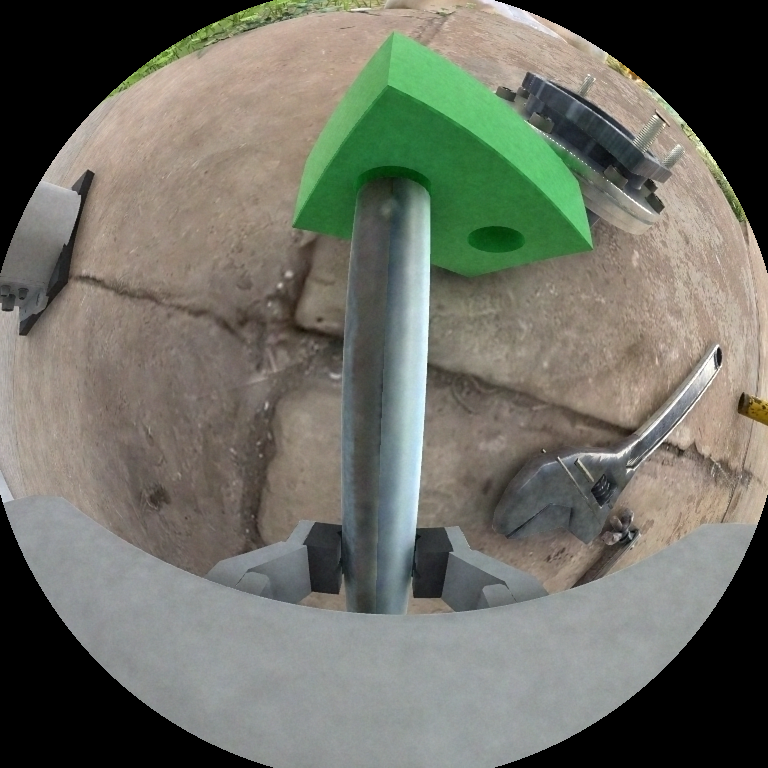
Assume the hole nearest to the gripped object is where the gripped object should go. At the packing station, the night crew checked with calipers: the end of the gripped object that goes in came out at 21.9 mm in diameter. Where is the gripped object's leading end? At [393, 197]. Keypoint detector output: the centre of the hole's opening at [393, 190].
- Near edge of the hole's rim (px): [394, 165]
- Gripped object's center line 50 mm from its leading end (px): [387, 363]
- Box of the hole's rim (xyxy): [353, 165, 433, 210]
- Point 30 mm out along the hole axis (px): [388, 283]
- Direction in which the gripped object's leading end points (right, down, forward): [0.04, -1.00, -0.05]
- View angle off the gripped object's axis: 54 deg
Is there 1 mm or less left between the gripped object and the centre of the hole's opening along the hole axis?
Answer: Yes
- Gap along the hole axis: 0.7 mm
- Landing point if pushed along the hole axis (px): [393, 195]
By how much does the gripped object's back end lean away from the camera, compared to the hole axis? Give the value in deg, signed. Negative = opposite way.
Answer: -1
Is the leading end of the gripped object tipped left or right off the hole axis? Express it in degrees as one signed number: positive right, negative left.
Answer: -1
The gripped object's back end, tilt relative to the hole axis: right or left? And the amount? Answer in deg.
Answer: Right, 1 deg
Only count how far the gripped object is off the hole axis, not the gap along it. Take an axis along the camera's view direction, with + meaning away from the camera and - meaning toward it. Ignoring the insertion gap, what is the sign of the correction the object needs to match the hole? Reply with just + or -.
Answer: -
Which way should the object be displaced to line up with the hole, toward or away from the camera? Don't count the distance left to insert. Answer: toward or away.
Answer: toward
